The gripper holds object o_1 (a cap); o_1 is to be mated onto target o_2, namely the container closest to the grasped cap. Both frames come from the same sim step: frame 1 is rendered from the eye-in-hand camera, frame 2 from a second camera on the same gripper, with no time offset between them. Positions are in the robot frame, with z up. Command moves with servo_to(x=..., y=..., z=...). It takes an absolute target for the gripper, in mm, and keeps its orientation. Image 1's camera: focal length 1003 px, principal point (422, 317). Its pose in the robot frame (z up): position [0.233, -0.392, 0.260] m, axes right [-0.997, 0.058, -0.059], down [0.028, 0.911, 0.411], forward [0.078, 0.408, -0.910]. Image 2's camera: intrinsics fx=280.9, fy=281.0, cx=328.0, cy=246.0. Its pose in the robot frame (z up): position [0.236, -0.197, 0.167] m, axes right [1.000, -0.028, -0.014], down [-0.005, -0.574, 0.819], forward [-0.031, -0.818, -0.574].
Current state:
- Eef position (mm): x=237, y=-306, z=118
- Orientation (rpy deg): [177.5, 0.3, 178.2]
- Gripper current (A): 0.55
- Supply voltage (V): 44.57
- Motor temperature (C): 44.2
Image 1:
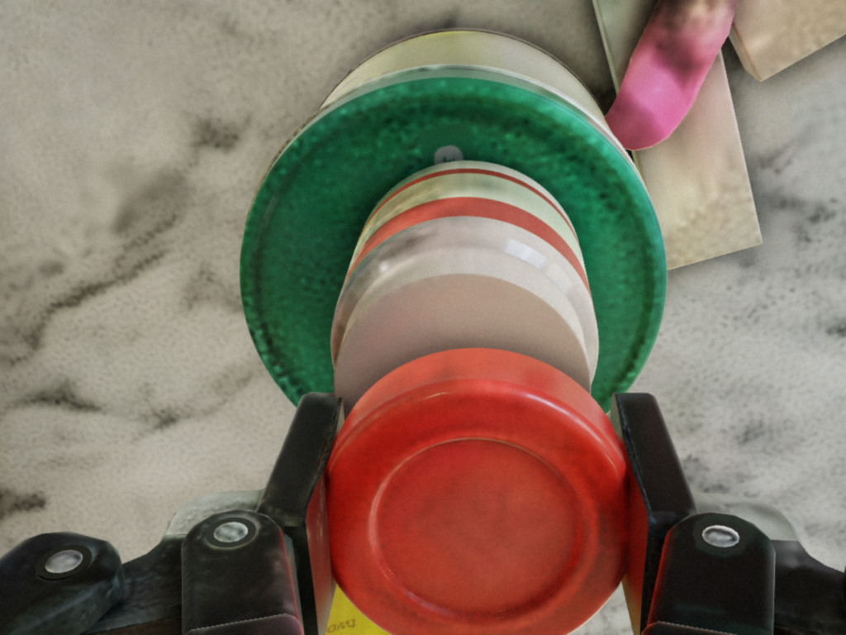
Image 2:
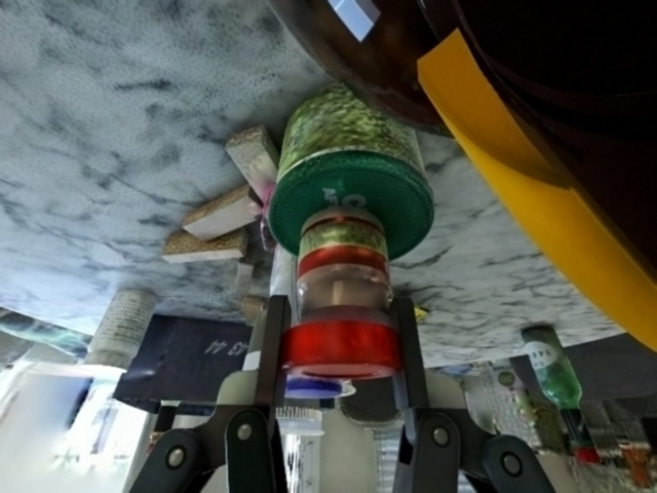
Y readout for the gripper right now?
-306
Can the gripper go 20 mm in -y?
servo_to(x=237, y=-326, z=118)
